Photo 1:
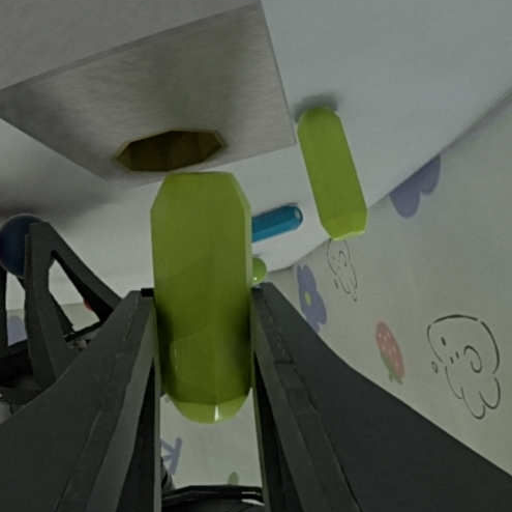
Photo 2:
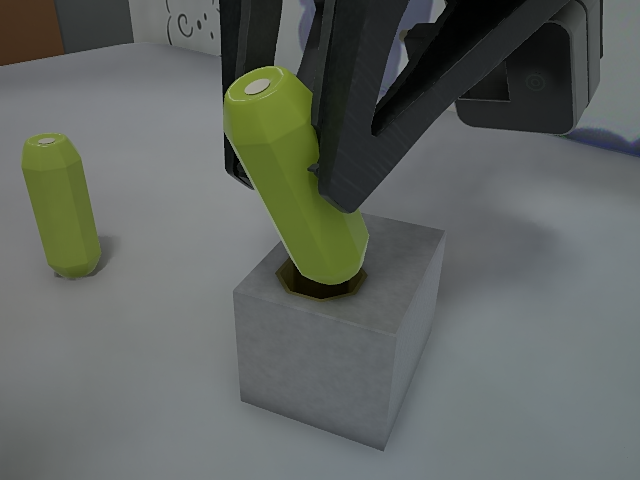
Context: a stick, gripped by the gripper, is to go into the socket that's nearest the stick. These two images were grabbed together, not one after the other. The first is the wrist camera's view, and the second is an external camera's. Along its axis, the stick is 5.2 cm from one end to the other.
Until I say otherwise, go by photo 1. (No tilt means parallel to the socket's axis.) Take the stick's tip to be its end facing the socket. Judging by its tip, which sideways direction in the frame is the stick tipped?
Right
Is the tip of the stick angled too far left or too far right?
Too far right
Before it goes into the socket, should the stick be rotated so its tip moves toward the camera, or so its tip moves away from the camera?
It should be rotated so its tip moves away from the camera.
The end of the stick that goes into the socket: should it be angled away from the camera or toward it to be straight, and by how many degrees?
Away from the camera, 22°
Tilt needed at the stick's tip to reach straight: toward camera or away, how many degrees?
Away, 22°
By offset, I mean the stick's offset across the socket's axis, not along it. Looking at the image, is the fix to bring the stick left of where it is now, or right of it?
The fix is to bring it left.
